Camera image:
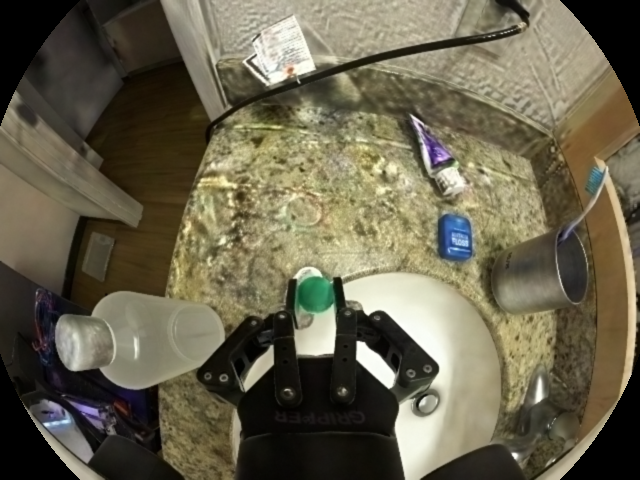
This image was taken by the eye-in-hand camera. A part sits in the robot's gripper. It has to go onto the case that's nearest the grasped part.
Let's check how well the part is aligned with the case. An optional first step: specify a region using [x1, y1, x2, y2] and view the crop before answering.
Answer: [260, 230, 380, 350]
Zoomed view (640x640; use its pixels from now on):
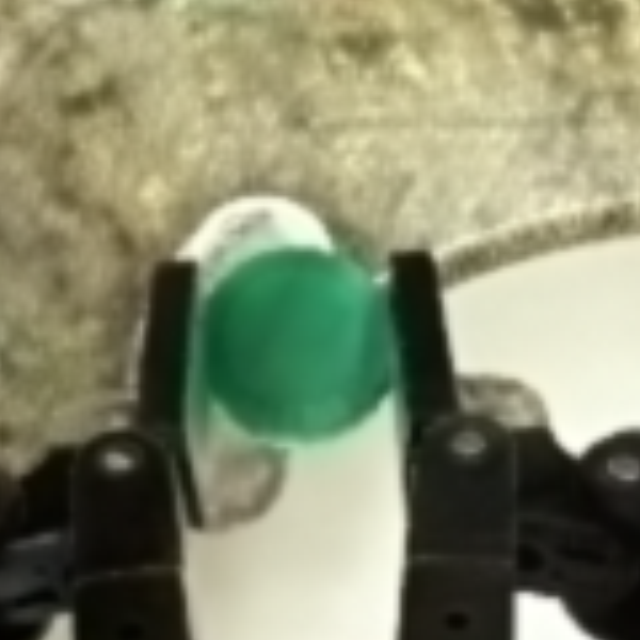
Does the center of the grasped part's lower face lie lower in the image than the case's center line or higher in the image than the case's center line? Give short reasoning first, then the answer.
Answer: Leading end at (296, 351), case at (261, 271)
Gap along the axis ≈ 19.8 mm
Pushed straight on, it lands at (296, 358)
Its miss has a component of 86.5 px down in the image
Scale that way ≈ 5.66 px/mm
Offset = 86.5 / 5.66 = 15.3 mm
Answer: lower
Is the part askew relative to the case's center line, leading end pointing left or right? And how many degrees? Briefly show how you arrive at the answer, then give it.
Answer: Leading end at (296, 351)
10 mm back along its center line: (296, 337)
If it were straight, that would be at (297, 347)
The difference has a component of 0.7 px left
At about 6.65 px/mm, that's 0.7 / 6.65 = 0.1 mm
Its top leans asin(0.1 / 10) = 1° that way, so its leading end points right
Answer: right, 1°
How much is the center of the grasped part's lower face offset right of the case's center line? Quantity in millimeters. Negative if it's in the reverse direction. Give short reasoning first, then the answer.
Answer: Leading end at (296, 351), case at (261, 271)
Gap along the axis ≈ 19.8 mm
Pushed straight on, it lands at (296, 358)
Its miss has a component of 35.2 px right
Scale that way ≈ 5.72 px/mm
Offset = 35.2 / 5.72 = 6.2 mm
Answer: 6.2
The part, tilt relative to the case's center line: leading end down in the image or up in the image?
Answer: down
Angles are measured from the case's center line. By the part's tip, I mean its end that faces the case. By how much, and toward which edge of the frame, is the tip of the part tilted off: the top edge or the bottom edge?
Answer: 8° toward the bottom edge
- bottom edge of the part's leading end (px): (296, 450)
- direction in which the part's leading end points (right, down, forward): [-0.01, 0.43, 0.90]
